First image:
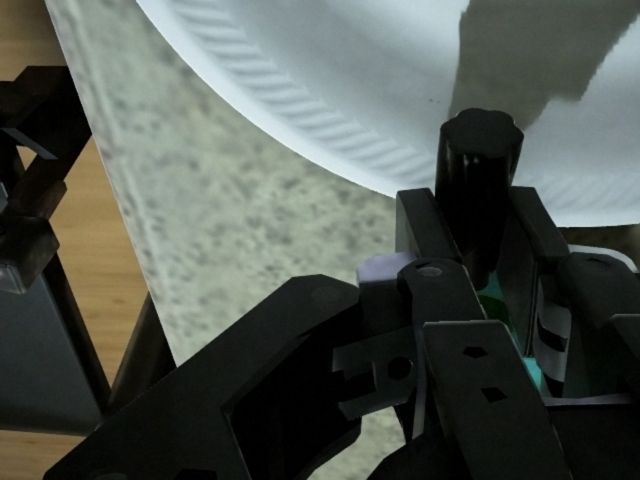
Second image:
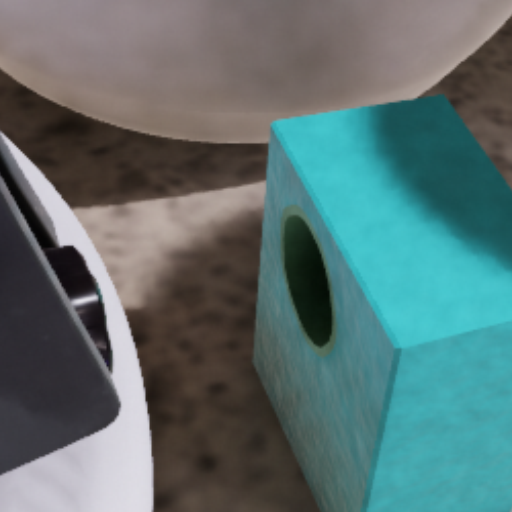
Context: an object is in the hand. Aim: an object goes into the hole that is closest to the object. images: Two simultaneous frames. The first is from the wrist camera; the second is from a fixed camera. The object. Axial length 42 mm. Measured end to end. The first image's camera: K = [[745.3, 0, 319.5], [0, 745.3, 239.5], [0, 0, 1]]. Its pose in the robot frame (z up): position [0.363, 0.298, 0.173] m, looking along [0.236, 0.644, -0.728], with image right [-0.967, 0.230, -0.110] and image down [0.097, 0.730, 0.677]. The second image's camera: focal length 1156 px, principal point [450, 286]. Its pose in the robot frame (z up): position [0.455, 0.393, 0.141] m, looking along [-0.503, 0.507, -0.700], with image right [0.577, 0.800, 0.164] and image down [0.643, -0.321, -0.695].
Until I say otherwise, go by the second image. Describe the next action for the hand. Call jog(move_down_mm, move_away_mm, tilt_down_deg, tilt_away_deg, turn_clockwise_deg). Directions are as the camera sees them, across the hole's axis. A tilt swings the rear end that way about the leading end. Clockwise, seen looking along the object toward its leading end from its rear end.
jog(0.8, 13.6, 3, 1, 0)

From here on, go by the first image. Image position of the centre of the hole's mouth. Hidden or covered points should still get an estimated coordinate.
[483, 317]

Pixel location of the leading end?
[459, 271]

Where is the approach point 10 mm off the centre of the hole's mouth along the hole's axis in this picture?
[486, 292]

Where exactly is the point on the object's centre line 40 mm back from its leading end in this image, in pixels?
[476, 136]

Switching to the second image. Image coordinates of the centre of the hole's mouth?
[306, 280]

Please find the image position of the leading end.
[97, 319]

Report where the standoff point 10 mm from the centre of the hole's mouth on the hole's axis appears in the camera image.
[230, 297]

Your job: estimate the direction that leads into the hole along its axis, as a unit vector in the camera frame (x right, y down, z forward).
[0.89, -0.21, 0.41]

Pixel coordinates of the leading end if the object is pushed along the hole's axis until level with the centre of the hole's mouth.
[339, 266]

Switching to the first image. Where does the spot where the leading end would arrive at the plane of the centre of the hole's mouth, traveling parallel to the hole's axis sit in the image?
[452, 346]

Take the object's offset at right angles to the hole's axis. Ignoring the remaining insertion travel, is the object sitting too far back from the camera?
No.

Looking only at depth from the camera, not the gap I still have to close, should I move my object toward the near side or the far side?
Toward the far side.

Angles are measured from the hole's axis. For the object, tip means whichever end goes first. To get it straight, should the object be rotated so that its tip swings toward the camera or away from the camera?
Toward the camera
